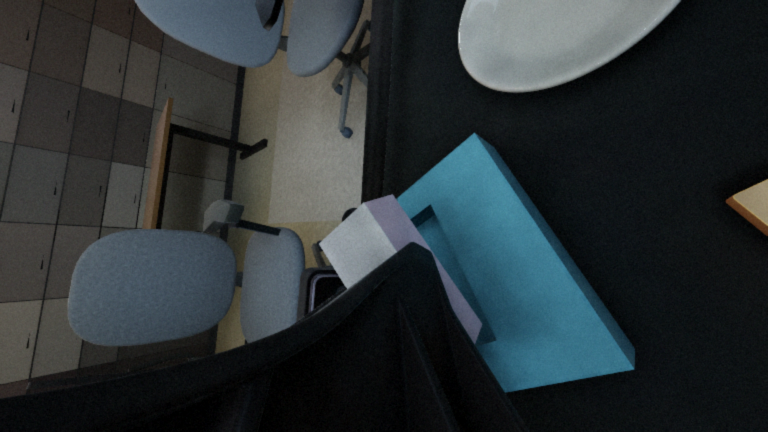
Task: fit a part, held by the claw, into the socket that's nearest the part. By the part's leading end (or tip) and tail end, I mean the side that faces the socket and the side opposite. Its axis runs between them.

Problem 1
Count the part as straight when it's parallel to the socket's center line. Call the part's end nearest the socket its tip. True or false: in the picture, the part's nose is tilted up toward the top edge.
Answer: True
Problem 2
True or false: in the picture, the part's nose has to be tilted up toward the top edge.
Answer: False
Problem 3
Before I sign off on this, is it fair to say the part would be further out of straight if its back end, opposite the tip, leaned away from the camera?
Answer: No
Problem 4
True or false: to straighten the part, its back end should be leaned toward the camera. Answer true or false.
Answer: false
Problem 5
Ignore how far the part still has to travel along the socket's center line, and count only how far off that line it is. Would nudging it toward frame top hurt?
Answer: Yes
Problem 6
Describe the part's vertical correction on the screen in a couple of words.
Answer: Move it down
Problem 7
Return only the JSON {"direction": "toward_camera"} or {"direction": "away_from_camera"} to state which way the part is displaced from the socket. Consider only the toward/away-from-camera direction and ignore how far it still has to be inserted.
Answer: {"direction": "away_from_camera"}
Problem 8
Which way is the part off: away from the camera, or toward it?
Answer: away
